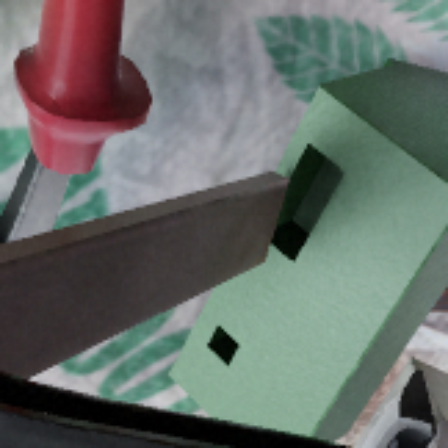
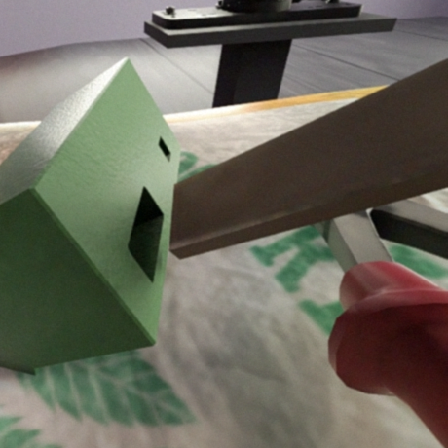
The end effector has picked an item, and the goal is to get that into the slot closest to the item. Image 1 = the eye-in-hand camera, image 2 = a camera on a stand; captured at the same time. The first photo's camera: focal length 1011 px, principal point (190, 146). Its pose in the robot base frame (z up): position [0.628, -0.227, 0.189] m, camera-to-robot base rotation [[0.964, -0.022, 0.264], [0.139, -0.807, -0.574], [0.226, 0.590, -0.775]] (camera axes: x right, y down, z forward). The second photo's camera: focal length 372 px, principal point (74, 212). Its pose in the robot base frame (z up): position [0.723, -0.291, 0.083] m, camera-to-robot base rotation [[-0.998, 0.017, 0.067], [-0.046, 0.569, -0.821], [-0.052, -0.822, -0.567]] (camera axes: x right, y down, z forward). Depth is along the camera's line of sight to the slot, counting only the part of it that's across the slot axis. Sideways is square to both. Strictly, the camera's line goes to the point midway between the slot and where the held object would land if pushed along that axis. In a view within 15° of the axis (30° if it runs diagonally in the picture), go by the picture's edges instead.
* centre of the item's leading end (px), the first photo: (269, 217)
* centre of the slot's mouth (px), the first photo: (300, 204)
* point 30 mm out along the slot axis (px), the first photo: (219, 238)
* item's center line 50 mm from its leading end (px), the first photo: (152, 263)
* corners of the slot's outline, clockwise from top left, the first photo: (308, 142), (345, 172), (293, 263), (259, 234)
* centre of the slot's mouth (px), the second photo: (148, 229)
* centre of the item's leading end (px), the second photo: (175, 219)
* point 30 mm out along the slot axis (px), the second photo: (280, 178)
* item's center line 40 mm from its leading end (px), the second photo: (369, 147)
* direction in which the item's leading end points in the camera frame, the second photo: [-0.65, 0.33, 0.69]
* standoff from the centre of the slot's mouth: 5 mm
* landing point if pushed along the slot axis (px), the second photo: (156, 227)
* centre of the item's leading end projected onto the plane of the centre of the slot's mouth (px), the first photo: (282, 212)
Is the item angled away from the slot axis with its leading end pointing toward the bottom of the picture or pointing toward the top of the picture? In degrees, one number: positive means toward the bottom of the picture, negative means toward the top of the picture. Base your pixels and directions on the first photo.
1
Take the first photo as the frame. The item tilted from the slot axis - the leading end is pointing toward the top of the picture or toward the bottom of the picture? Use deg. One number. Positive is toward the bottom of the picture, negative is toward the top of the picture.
1
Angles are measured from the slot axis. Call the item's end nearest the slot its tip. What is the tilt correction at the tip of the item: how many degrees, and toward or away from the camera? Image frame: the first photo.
11° toward the camera
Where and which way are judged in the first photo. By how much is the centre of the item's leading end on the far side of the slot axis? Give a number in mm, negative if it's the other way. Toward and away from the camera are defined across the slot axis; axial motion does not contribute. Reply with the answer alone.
6
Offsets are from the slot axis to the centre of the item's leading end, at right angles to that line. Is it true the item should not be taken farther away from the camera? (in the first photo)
Yes
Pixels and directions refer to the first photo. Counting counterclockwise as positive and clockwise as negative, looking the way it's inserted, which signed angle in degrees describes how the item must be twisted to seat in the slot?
-15°
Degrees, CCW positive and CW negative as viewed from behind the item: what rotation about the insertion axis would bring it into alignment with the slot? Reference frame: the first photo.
-15°
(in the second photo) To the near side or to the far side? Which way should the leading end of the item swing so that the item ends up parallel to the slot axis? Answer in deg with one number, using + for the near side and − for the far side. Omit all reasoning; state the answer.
11
